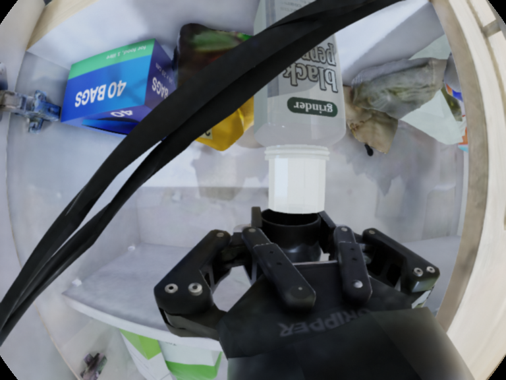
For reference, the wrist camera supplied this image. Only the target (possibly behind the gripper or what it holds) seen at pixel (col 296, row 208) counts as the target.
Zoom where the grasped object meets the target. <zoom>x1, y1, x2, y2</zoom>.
<zoom>230, 180, 350, 300</zoom>
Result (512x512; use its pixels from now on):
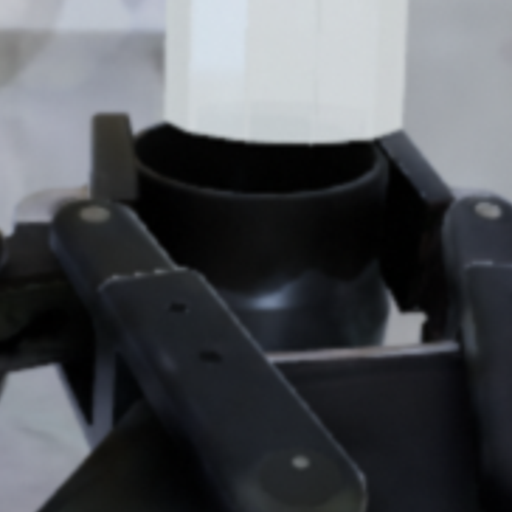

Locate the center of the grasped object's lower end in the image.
(255, 148)

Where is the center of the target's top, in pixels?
(283, 119)

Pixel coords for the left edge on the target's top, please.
(165, 115)

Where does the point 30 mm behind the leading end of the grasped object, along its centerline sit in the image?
(246, 299)

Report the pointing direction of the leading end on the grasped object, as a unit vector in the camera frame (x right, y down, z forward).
[-0.01, -0.98, -0.21]

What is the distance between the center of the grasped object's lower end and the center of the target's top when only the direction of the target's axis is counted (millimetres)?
5.5 mm

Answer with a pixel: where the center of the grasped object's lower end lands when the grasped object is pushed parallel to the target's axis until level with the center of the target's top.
(256, 118)

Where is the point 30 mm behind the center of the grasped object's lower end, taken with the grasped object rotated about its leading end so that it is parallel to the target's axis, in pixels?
(248, 307)

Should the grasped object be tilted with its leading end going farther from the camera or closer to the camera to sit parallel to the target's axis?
Farther

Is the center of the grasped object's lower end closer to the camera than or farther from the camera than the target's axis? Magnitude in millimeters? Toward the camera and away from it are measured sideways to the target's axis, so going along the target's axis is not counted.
Unclear from this view: somewhere between 3.0 mm closer and 9.0 mm farther. A closer look or another angle would help.
